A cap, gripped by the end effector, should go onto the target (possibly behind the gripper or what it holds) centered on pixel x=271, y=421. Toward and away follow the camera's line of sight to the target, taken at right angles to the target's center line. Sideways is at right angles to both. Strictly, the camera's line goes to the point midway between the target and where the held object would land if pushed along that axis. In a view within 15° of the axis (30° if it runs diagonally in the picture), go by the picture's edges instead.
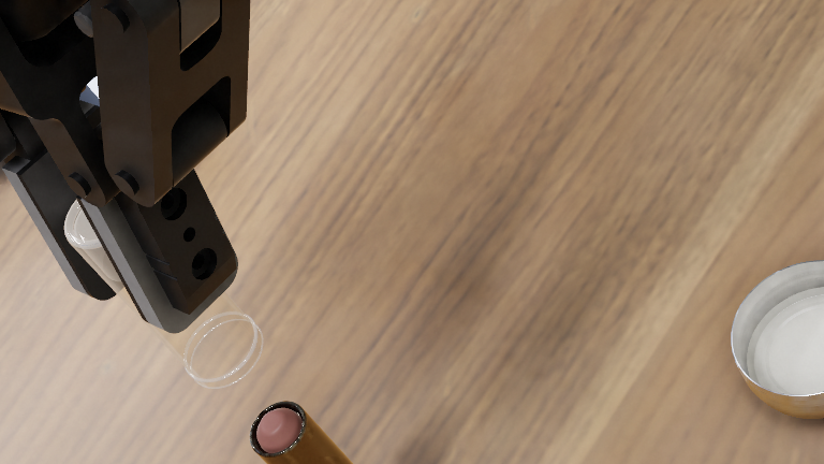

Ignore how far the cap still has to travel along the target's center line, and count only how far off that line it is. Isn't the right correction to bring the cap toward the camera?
No

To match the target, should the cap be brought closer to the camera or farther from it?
Farther

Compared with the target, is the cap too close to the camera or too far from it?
Too close

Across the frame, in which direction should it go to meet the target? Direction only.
left

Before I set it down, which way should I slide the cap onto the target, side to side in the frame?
Left

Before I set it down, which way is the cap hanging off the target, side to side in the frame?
Right
